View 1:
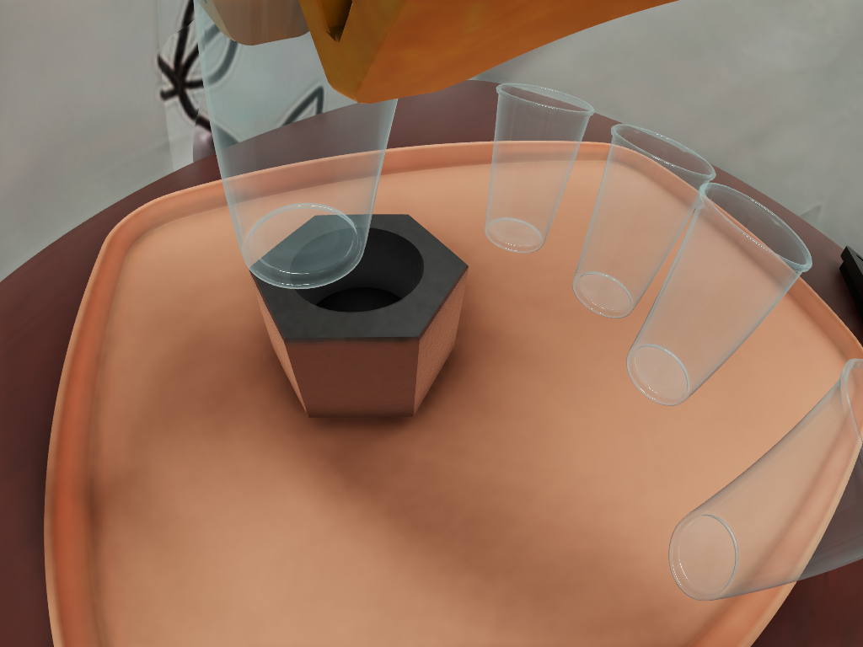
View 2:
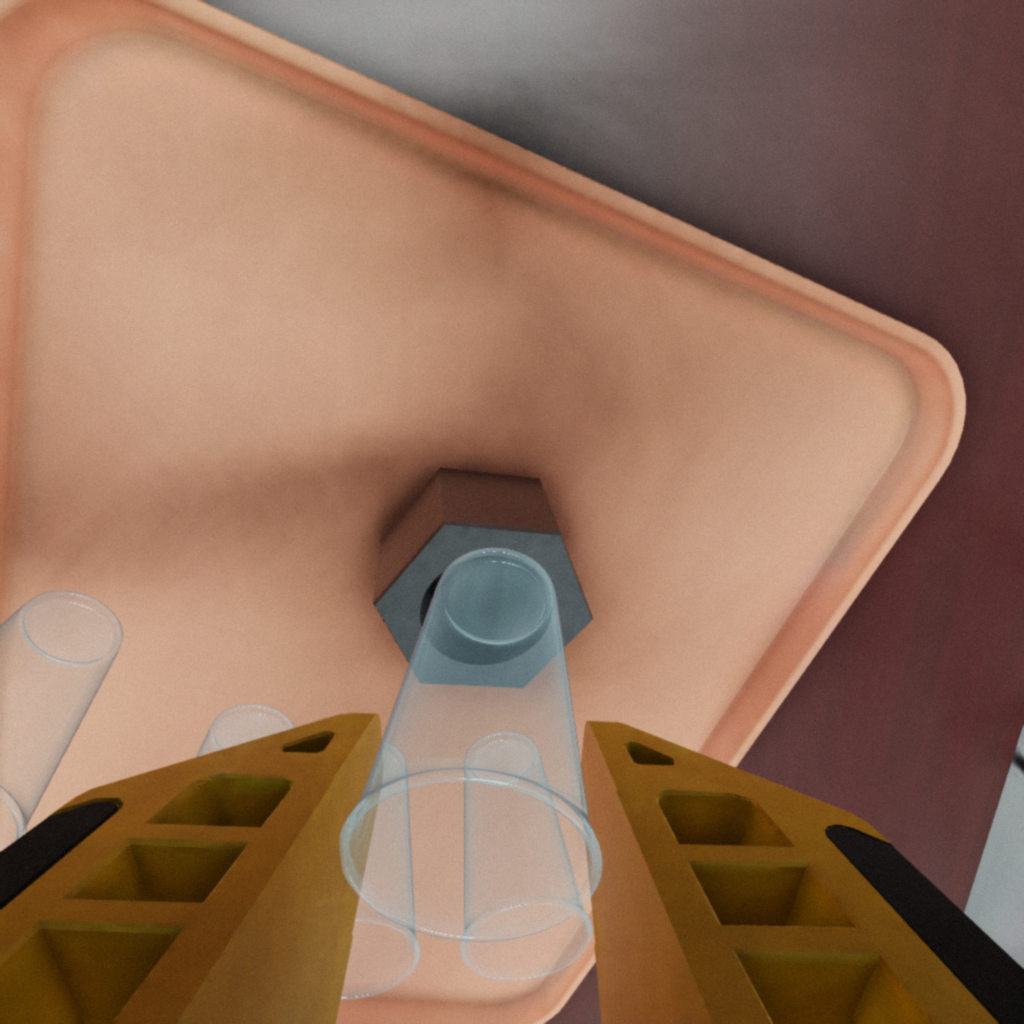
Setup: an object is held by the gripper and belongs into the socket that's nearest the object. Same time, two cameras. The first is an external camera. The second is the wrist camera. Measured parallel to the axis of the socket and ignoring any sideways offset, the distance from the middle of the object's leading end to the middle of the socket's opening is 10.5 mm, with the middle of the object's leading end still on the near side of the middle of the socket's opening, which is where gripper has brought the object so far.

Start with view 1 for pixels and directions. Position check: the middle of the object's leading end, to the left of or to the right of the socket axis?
Left
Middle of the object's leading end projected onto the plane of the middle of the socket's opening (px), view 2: (491, 569)
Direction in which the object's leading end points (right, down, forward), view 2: [0.04, -0.47, 0.88]
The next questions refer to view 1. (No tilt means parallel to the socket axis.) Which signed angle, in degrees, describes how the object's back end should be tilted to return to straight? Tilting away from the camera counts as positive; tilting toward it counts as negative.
+8°
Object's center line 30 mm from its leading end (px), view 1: (302, 87)
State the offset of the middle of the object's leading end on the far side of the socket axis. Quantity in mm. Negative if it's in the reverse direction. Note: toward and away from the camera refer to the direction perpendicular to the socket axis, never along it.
-4.8
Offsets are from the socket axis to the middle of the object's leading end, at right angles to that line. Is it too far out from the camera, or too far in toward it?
Too far in toward the camera, 4.8 mm.
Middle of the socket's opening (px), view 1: (356, 264)
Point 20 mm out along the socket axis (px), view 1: (352, 179)
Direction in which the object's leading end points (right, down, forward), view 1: [-0.20, 0.59, 0.78]
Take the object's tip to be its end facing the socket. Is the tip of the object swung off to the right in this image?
No.
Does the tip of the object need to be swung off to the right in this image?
Yes.
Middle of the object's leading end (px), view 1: (303, 242)
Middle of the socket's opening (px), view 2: (487, 613)
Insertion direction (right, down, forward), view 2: [-0.13, -0.46, 0.88]
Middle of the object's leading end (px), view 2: (496, 598)
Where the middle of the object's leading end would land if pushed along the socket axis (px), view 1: (310, 284)
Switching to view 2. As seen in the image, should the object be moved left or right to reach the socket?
Left
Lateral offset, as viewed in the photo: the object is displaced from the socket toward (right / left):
Right
